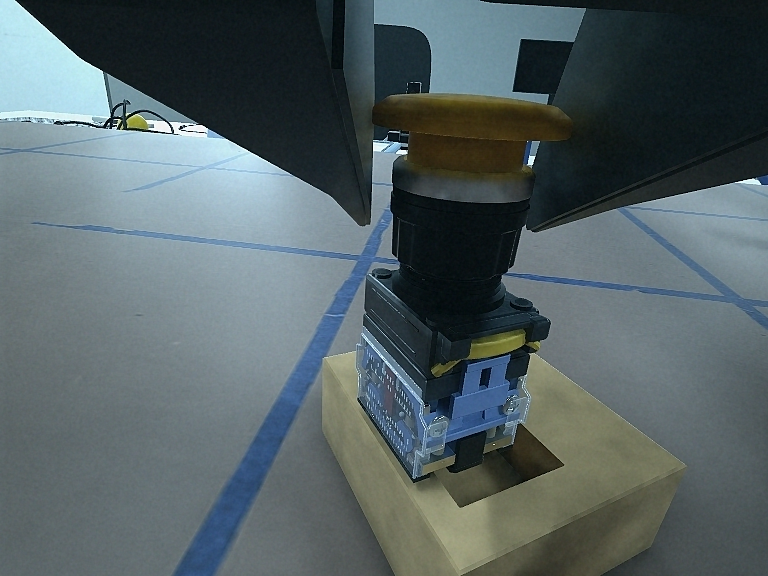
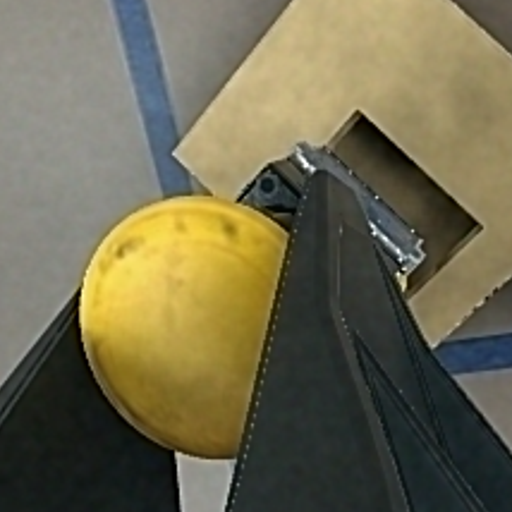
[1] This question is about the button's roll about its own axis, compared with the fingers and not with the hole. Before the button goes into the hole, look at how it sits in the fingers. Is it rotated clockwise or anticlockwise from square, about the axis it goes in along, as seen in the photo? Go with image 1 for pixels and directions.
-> It's rotated anticlockwise from square.

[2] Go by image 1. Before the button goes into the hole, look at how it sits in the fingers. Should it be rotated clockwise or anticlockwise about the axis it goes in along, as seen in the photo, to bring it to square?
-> It should be rotated clockwise.

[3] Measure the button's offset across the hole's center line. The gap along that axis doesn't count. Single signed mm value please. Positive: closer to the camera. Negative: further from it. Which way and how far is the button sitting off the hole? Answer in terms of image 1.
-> 2.8

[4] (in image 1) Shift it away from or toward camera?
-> Away

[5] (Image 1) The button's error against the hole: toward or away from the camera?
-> Toward

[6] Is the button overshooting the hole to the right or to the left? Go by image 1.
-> left
